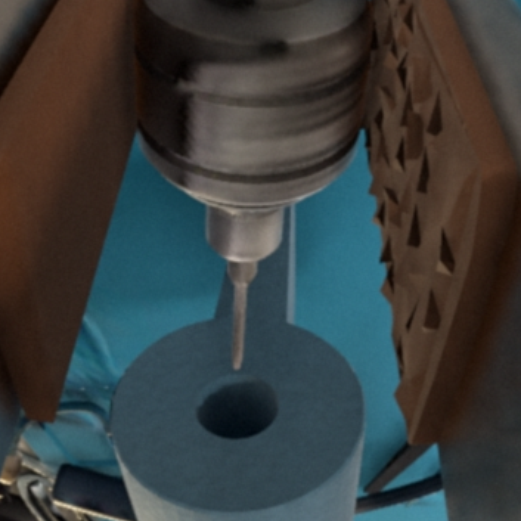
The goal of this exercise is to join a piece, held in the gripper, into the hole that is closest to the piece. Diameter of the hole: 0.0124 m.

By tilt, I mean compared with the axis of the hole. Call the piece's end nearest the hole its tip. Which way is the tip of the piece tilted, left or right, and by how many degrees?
Left, 5 degrees
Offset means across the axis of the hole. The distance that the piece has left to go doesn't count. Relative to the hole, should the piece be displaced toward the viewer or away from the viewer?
Toward the viewer
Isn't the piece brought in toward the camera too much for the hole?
No
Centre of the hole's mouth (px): (236, 405)
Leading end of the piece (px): (236, 368)
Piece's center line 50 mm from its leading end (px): (251, 82)
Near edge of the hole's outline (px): (239, 439)
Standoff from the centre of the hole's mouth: 0.0051 m
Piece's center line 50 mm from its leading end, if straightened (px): (213, 83)
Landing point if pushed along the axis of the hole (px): (238, 387)
